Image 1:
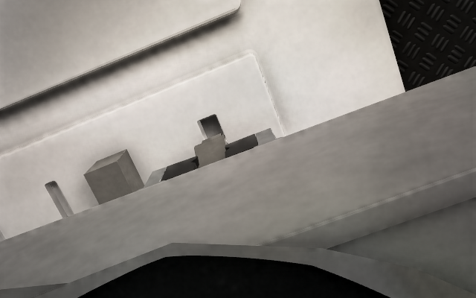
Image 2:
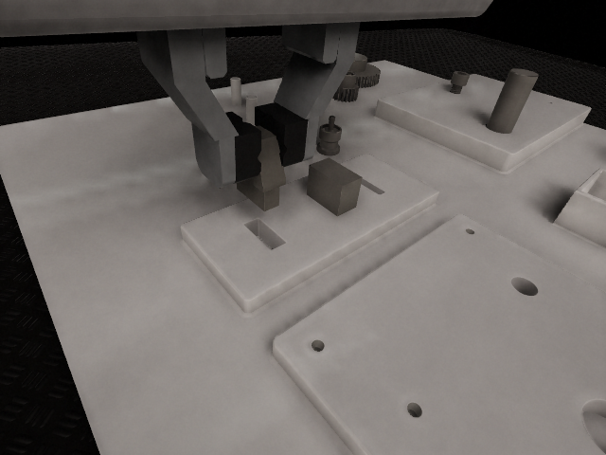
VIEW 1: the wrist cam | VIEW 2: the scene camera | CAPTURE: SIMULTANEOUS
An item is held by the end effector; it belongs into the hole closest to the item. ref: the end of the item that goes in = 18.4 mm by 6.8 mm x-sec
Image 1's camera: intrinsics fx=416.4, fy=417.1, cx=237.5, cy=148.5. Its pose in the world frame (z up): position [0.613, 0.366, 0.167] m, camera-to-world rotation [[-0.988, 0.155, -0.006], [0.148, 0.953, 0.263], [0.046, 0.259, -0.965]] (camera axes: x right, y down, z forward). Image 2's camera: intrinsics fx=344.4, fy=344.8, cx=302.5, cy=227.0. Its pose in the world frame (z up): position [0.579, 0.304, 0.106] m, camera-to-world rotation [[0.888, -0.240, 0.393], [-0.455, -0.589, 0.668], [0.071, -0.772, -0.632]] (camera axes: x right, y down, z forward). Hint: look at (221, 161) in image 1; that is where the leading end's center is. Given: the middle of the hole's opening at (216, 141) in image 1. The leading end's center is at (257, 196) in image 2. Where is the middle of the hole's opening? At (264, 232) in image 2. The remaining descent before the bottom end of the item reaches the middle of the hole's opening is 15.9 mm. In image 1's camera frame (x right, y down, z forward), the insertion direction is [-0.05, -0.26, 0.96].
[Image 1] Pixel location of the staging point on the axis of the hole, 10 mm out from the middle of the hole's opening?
(215, 148)
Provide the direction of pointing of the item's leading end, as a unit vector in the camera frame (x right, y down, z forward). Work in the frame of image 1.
[-0.04, -0.26, 0.96]
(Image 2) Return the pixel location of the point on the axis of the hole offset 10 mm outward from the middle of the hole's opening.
(264, 213)
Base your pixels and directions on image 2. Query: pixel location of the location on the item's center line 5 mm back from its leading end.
(257, 185)
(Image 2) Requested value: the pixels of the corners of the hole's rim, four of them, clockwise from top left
(243, 223), (258, 217), (286, 242), (271, 249)
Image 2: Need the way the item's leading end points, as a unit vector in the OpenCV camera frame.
[-0.08, 0.77, 0.63]
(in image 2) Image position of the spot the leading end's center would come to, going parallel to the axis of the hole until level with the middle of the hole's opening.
(257, 228)
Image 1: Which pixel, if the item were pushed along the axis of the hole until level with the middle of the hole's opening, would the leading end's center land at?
(221, 149)
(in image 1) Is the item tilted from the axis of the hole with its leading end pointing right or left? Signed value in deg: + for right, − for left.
0
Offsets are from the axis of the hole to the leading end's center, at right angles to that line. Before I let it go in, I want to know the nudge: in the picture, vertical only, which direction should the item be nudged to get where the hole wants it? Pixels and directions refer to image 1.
Up
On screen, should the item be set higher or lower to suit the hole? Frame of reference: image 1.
higher
